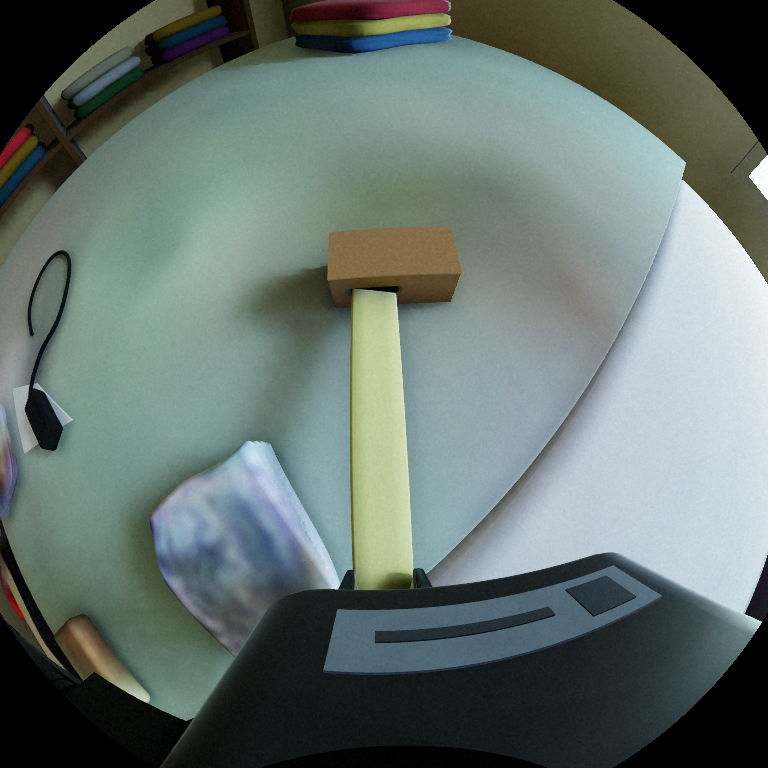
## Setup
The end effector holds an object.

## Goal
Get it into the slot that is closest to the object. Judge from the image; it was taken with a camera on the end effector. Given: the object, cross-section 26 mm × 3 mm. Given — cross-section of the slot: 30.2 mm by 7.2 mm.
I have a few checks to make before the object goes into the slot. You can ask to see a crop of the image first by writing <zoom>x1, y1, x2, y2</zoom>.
<zoom>270, 220, 450, 400</zoom>
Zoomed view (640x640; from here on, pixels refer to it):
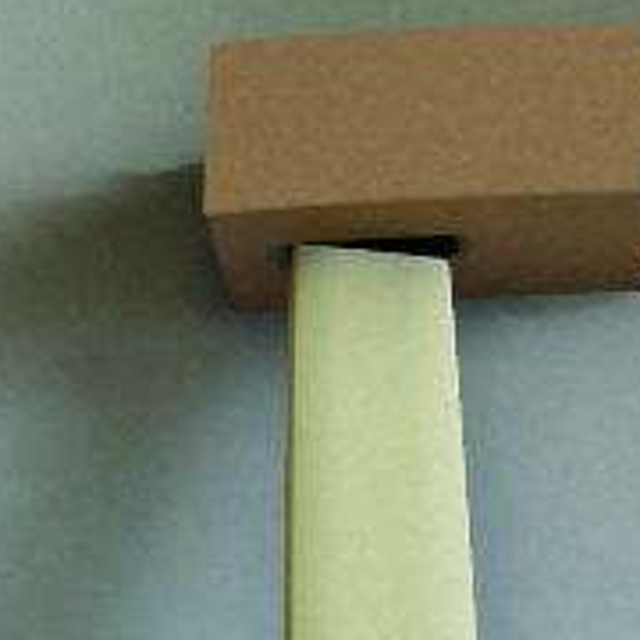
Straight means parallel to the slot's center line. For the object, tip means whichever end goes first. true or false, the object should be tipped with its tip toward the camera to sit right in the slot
true
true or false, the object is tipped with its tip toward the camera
false
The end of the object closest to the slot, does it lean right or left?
It leans right.
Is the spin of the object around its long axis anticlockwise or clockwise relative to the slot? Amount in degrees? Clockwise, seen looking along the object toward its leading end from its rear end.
Clockwise, 12°
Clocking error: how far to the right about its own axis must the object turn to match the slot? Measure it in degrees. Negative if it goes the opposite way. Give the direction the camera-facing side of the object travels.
-12
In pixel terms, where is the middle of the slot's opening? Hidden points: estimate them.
(369, 250)
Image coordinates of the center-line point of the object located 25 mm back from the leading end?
(373, 380)
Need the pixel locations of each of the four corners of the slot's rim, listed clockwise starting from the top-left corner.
(277, 245), (460, 234), (459, 256), (281, 268)
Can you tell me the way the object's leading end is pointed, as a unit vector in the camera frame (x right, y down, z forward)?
[-0.04, -0.91, 0.41]
